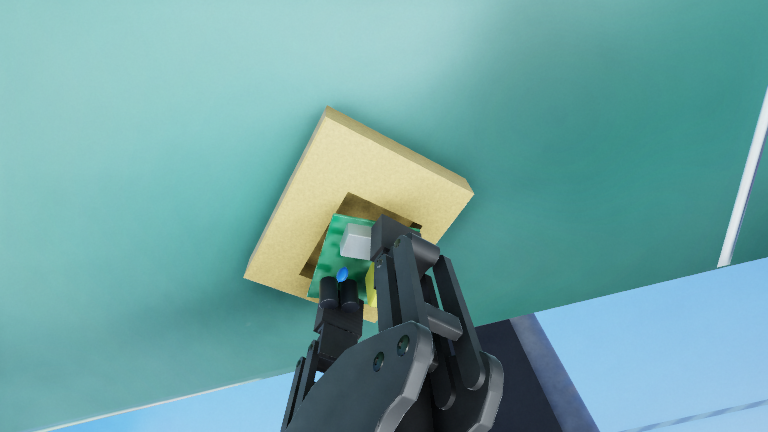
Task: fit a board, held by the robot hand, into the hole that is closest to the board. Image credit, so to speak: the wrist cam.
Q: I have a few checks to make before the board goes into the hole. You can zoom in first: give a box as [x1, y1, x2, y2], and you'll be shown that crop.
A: [230, 130, 460, 360]
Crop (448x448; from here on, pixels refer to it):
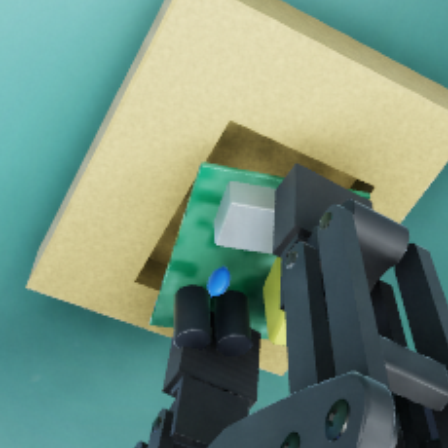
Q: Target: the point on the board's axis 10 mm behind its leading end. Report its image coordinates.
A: [257, 294]
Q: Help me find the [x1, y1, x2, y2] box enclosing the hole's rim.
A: [133, 119, 375, 331]
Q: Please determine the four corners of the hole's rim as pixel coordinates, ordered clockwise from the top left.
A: [230, 119], [375, 186], [270, 331], [133, 281]
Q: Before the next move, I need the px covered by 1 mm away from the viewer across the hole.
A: 3.5
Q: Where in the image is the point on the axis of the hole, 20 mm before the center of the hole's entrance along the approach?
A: [255, 293]
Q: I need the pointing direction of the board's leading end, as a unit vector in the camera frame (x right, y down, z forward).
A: [-0.12, -0.62, 0.78]
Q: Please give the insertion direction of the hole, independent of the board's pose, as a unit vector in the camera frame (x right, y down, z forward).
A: [-0.09, -0.53, 0.85]
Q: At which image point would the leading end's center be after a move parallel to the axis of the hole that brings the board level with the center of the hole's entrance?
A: [252, 234]
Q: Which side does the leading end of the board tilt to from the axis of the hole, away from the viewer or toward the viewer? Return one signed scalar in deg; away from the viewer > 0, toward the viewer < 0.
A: -7
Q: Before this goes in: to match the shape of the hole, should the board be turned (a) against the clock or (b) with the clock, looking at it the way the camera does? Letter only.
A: b
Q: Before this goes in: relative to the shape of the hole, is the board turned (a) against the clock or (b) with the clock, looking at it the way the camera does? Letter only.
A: a
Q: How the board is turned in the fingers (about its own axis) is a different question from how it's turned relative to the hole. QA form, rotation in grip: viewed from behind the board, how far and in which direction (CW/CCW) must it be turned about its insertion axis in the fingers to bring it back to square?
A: 13° CW
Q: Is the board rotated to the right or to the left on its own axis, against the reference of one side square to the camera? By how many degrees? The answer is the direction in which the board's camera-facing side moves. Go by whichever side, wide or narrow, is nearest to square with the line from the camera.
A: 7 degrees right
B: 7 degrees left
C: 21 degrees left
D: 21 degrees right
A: D
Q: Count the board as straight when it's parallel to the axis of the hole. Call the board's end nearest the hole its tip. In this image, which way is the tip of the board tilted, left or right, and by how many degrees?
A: Left, 2 degrees
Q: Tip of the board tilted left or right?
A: Left
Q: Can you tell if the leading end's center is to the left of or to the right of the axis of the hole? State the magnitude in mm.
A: 0.2 mm right
